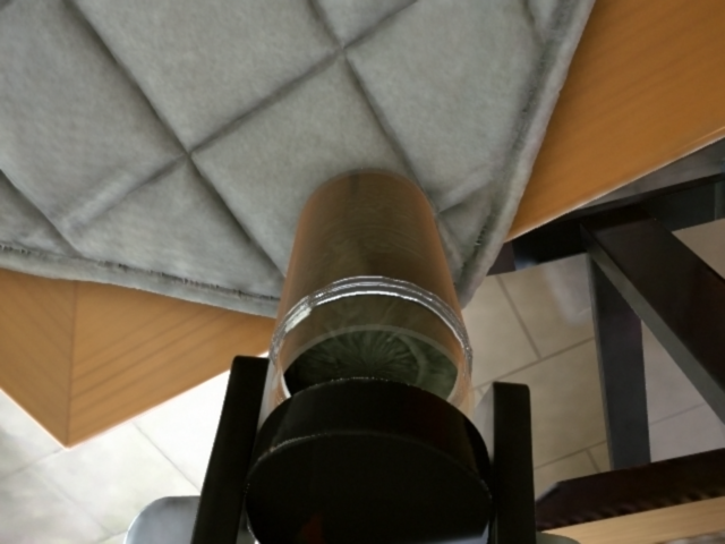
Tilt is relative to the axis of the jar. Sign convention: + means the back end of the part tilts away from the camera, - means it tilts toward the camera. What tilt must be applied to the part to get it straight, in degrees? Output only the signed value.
-3.4
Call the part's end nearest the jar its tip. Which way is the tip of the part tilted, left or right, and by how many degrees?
Right, 5.1 degrees
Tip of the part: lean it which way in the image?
Left
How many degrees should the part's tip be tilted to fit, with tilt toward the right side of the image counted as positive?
-5.1°
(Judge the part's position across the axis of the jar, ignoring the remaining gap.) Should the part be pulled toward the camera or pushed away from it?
pulled
